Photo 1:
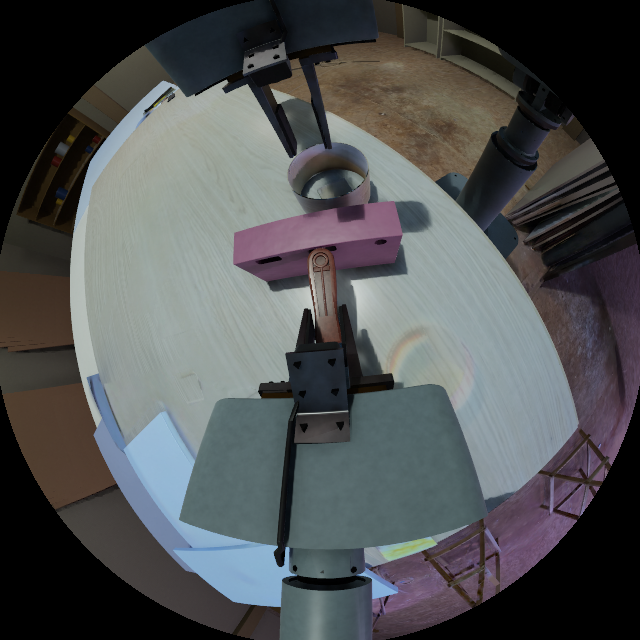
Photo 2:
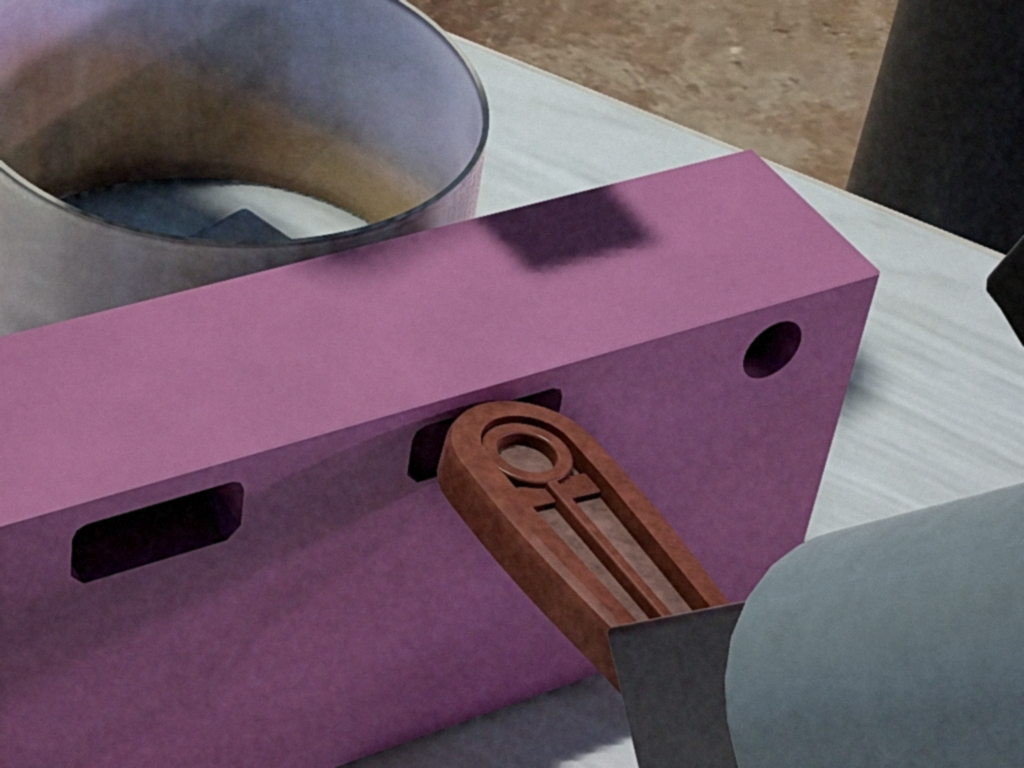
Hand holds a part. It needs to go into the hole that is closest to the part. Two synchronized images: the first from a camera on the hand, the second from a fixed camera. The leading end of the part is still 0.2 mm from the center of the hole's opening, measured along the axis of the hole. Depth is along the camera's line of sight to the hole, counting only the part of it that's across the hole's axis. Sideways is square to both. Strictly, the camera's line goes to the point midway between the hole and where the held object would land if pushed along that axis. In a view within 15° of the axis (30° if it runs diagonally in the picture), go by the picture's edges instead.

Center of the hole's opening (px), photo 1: (322, 250)
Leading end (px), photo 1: (319, 249)
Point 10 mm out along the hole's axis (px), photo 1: (323, 258)
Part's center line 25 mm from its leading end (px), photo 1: (321, 271)
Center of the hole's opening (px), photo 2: (485, 435)
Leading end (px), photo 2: (479, 421)
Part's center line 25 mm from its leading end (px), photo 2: (556, 511)
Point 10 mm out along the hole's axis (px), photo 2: (515, 470)
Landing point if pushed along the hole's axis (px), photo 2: (478, 420)
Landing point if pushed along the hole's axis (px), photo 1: (319, 249)
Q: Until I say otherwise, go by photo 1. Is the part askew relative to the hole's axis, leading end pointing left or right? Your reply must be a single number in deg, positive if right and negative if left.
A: 0
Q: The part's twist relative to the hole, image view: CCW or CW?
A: CW
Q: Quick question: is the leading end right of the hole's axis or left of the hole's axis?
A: Left
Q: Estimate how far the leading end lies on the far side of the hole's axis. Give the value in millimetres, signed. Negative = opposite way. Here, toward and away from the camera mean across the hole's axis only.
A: -3.6
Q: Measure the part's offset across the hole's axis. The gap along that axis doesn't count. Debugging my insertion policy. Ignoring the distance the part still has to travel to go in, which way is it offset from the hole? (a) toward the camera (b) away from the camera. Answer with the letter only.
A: a
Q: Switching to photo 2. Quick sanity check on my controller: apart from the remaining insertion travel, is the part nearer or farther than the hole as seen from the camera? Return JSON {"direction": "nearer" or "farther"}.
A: {"direction": "nearer"}
